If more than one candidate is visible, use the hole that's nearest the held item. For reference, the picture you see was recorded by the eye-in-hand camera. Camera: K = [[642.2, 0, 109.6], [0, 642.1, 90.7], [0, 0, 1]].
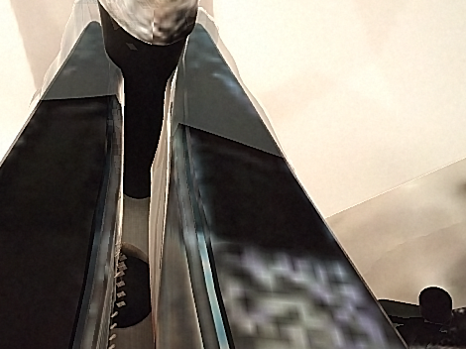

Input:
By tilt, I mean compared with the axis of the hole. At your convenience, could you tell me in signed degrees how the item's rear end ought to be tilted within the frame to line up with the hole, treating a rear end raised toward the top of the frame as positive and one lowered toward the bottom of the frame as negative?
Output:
-17°

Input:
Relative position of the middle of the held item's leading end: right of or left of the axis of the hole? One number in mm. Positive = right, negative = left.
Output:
4.3

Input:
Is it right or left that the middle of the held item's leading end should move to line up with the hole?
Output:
Left

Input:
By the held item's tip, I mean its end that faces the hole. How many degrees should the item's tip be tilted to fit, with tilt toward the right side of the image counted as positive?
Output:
5°

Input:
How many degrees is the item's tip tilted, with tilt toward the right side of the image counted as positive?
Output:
-5°

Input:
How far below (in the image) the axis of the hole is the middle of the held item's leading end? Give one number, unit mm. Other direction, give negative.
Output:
-8.0

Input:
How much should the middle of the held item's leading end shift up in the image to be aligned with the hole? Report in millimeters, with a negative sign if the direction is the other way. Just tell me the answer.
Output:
-8.0

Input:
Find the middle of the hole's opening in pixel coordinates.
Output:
x=117, y=283

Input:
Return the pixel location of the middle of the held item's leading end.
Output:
x=138, y=181

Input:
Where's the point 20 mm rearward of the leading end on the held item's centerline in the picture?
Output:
x=140, y=45

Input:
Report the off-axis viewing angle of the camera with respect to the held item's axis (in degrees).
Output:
32°

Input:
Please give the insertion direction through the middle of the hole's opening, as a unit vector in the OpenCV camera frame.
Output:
[0.12, 0.38, 0.92]

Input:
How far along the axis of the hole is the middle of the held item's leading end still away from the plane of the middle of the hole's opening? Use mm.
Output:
Hard to tell when looking along the axis: roughly 12 to 23 mm. A look from the side would help.

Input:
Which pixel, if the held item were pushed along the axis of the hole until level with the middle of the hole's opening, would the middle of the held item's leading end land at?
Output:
x=149, y=219

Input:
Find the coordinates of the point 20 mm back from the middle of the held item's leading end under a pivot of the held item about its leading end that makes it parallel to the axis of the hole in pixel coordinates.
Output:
x=118, y=113

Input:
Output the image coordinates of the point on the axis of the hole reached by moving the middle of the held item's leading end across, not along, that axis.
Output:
x=96, y=262
